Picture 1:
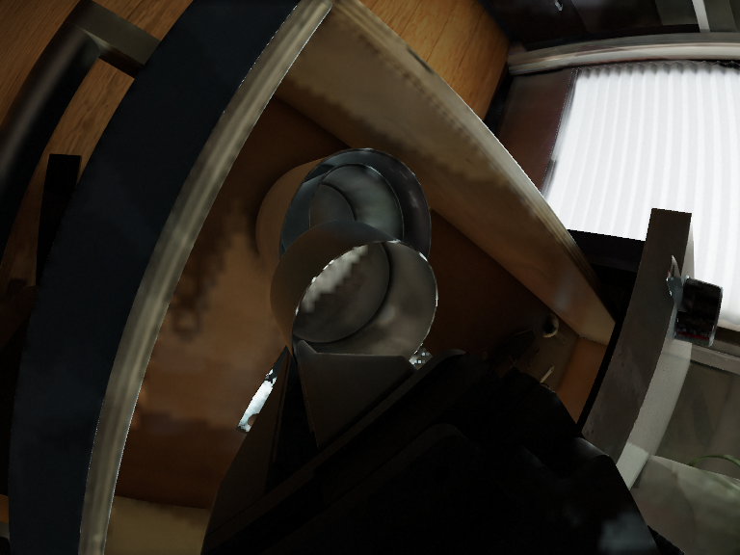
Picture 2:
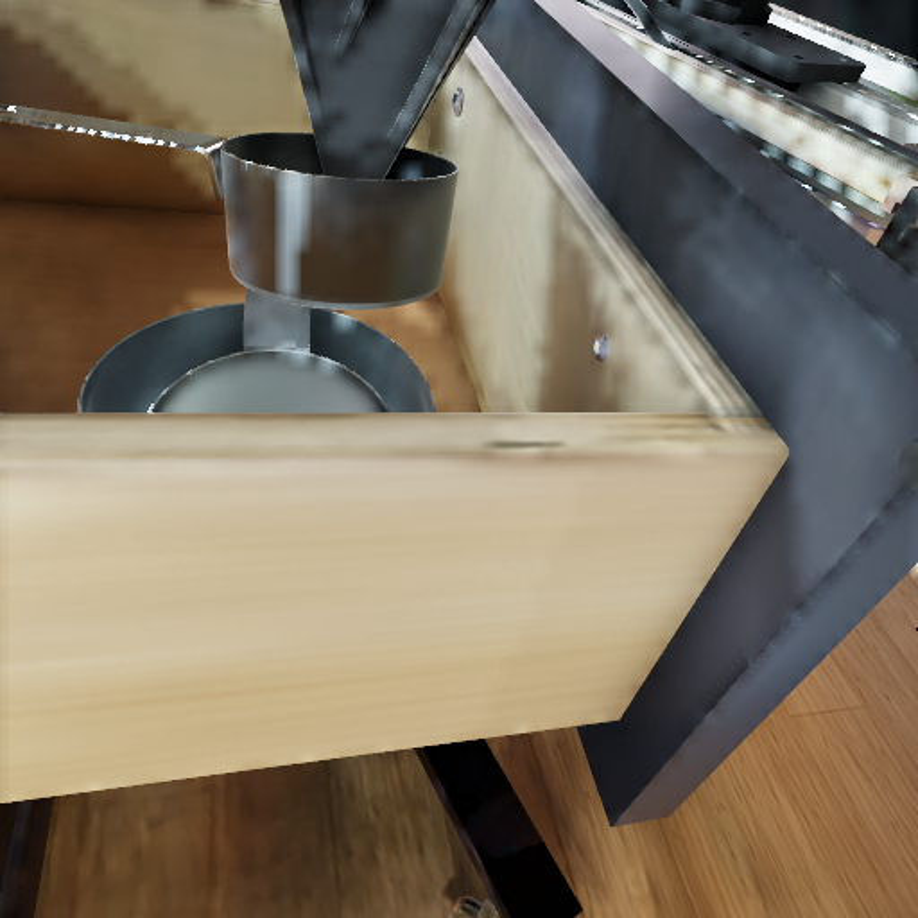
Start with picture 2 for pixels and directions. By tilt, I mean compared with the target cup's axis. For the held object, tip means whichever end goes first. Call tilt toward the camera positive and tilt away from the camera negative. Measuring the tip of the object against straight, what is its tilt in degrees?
+12.1°

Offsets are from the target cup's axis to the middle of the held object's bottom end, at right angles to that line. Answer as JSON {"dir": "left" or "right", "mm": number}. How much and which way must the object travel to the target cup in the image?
{"dir": "left", "mm": 14.2}

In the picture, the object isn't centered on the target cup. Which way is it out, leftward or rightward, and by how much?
Rightward, 14.2 mm

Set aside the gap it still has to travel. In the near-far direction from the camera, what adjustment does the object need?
Move it nearer the camera.

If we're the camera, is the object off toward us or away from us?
away from us

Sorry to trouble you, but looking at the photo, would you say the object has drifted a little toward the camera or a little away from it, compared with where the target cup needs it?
away
